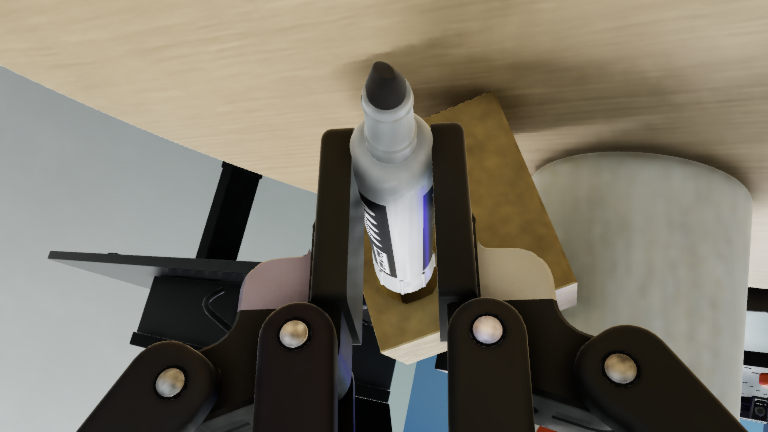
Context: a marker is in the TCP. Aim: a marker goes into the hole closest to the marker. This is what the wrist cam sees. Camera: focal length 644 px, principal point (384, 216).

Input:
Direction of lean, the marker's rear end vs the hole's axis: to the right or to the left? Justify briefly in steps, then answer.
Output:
Leading end at (404, 264)
50 mm back along its center line: (399, 215)
If it were straight, that would be at (356, 216)
The difference has a component of 41.6 px to the right
At about 3.89 px/mm, that's 41.6 / 3.89 = 10.7 mm
Its rear end leans asin(10.7 / 50) = 12° that way, so its leading end points to the left
=> Right
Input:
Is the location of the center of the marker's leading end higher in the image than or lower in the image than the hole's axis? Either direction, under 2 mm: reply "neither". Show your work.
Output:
Leading end at (404, 264), hole at (408, 267)
Gap along the axis ≈ 6.6 mm
Pushed straight in, it lands at (409, 269)
Its miss has a component of 1.3 px toward the bottom of the picture
Scale that way ≈ 2.95 px/mm
Offset = 1.3 / 2.95 = 0.4 mm
=> neither
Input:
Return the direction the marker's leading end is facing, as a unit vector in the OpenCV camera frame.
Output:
[0.05, 0.32, 0.95]
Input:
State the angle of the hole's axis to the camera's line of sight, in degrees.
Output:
19°
